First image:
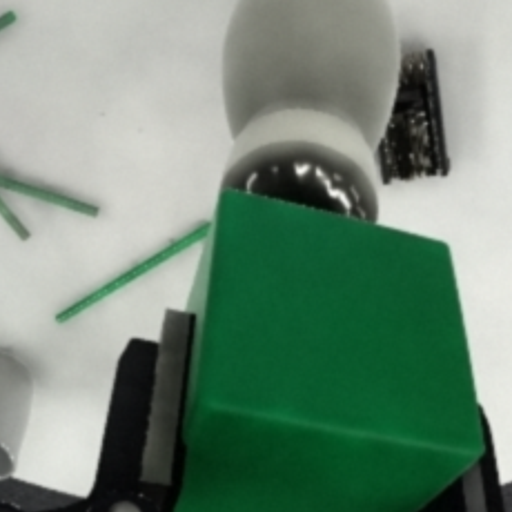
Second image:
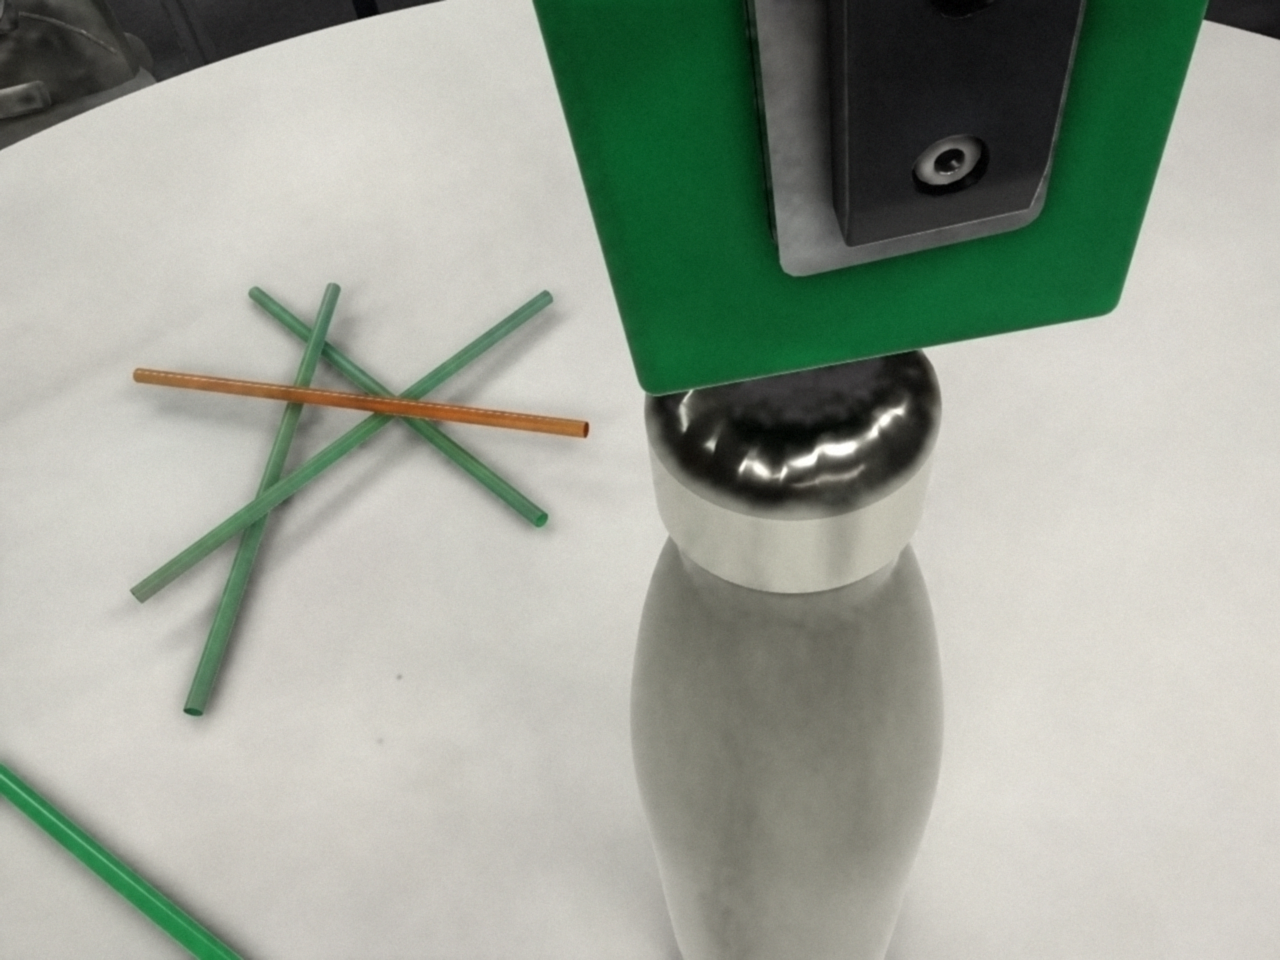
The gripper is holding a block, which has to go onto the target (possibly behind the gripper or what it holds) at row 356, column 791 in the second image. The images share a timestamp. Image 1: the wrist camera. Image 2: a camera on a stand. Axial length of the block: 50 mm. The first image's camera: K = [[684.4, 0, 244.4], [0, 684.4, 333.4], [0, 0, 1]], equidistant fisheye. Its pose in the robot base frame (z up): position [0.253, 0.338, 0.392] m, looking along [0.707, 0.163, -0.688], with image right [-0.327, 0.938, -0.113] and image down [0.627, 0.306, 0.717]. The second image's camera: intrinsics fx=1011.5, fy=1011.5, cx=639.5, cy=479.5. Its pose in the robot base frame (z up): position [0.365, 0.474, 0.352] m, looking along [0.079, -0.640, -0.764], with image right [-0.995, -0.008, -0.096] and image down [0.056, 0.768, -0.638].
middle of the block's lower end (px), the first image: [303, 290]
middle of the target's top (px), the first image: [295, 232]
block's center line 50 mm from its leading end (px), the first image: [302, 496]
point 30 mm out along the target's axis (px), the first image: [287, 314]
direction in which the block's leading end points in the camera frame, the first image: [0.05, -0.79, 0.61]
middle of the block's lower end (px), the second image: [831, 210]
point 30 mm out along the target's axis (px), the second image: [796, 168]
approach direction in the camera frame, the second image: [0.10, 0.64, 0.76]
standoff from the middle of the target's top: 25.1 mm
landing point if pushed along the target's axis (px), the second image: [823, 363]
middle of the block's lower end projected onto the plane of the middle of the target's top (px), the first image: [308, 223]

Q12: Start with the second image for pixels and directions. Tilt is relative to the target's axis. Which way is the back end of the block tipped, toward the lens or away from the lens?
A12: Toward the lens

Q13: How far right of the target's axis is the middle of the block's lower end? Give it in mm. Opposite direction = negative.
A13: +4.3

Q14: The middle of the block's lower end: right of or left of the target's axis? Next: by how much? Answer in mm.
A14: right, 4.3 mm

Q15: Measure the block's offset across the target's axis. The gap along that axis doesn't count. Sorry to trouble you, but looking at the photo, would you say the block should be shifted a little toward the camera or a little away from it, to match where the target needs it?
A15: away

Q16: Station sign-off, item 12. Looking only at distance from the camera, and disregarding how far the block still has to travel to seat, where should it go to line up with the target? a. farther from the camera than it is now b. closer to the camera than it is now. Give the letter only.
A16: a

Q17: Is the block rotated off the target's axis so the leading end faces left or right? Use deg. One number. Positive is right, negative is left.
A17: +3.9

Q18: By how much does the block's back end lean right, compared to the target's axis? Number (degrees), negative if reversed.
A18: -3.9

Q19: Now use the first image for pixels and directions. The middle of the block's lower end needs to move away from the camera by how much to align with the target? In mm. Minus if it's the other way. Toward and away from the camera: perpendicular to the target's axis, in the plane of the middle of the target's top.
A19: +3.3

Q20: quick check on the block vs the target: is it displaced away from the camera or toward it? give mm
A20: toward the camera, 3.3 mm
